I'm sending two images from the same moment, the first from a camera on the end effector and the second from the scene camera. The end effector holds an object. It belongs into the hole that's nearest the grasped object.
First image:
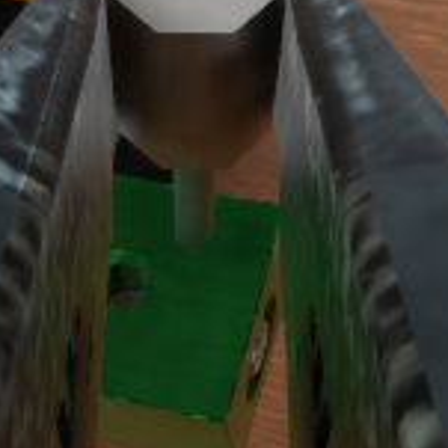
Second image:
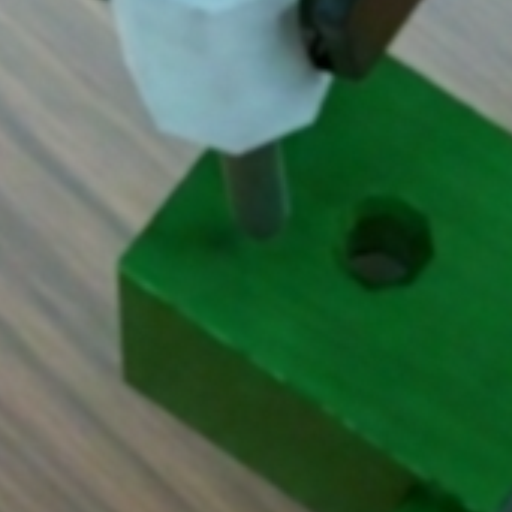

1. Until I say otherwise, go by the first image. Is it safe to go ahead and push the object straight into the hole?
No. Tilt the object's back end 4.9° left, pivoting on its bottom. Move the object 9.3 mm left and 1.0 mm to the near side. Then slide it straight in.
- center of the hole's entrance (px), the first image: [118, 281]
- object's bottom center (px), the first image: [194, 245]
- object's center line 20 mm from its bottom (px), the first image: [194, 165]
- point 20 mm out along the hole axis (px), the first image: [92, 210]
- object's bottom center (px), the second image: [263, 232]
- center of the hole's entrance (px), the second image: [381, 242]
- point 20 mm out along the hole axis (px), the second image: [396, 142]
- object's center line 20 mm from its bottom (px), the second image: [246, 127]
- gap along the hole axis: 2.3 mm
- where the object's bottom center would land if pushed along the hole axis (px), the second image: [263, 243]
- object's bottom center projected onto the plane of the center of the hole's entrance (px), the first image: [196, 253]
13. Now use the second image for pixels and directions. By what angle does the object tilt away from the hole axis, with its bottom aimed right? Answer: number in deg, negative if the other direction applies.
4.9
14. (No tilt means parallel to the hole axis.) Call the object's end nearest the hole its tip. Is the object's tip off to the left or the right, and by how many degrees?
The right, 4.9°
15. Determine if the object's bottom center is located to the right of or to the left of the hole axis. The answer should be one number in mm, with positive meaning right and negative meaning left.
-9.3
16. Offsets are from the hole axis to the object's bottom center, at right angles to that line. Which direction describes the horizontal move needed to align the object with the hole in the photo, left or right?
Right
